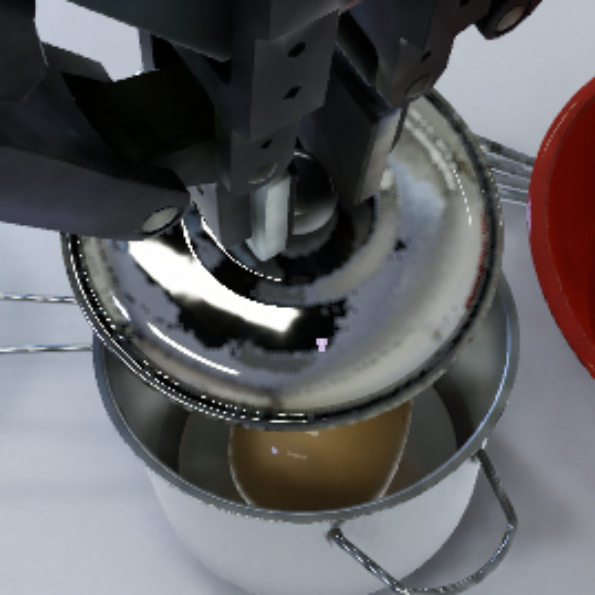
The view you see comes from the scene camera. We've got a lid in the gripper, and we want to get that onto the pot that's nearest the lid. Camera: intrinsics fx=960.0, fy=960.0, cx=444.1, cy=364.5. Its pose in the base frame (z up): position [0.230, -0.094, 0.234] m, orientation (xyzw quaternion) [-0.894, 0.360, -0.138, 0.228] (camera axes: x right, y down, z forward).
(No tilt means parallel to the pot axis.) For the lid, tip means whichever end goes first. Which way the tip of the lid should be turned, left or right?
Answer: It should be turned to the right.
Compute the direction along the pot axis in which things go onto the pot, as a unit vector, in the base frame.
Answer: [0.00, 0.00, -1.00]
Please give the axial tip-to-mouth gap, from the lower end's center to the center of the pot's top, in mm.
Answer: 19
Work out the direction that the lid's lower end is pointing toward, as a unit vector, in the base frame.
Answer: [0.10, 0.24, -0.96]
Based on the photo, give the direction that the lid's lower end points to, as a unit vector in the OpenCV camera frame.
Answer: [-0.18, 0.27, 0.94]
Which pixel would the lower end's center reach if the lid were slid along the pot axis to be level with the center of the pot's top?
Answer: (295, 268)
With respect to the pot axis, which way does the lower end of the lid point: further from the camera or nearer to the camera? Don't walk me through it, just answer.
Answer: Further
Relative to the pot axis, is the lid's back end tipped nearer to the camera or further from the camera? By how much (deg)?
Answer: 14.8° nearer
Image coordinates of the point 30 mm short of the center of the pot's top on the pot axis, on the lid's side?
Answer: (305, 242)
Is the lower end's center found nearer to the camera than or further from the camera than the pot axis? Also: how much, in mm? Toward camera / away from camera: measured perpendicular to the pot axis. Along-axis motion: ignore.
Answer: 16 mm further
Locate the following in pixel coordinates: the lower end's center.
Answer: (291, 217)
